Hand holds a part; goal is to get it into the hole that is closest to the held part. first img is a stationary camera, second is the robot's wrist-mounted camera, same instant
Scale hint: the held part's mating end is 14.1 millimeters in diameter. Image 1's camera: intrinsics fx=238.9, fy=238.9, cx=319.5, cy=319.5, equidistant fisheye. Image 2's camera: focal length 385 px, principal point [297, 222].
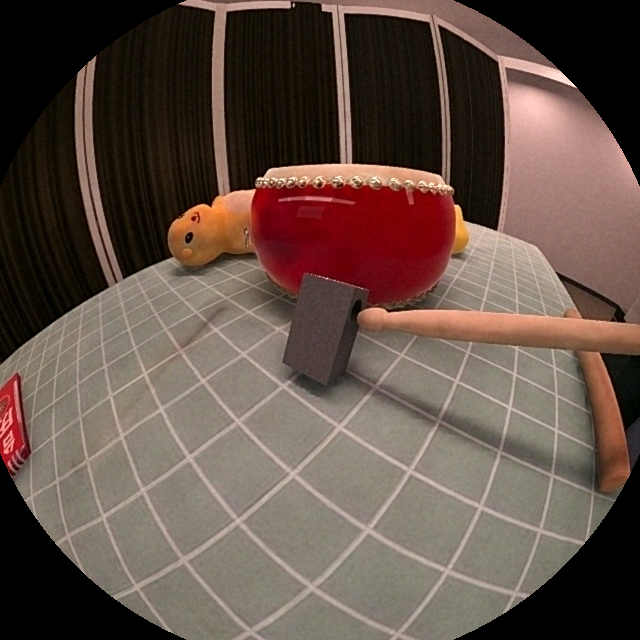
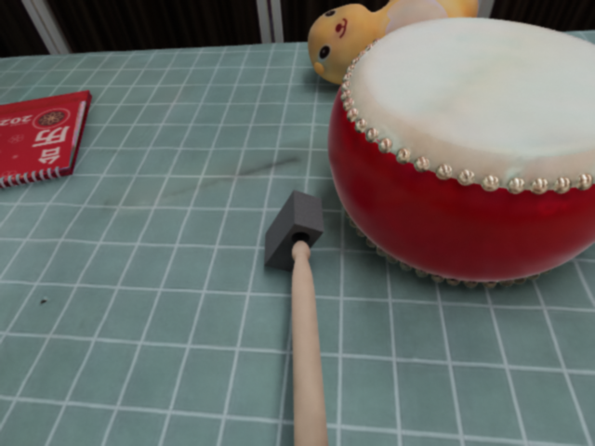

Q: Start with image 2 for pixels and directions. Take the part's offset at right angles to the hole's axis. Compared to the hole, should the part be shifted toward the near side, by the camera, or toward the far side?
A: Toward the near side, 4.9 mm.
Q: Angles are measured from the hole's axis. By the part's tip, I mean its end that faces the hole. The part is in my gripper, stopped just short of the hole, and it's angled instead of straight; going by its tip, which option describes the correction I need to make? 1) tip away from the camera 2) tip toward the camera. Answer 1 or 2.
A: 2
